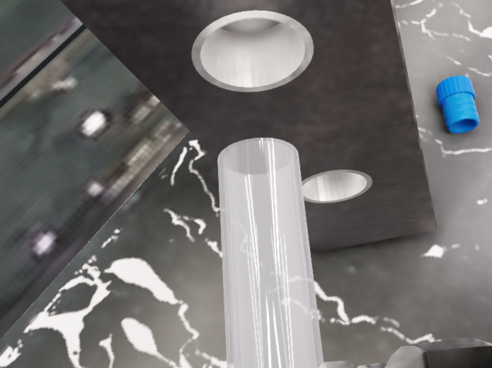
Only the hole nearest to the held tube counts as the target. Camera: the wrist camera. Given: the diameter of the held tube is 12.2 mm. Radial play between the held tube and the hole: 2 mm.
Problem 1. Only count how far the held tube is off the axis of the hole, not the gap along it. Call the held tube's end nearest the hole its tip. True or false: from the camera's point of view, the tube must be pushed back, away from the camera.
False
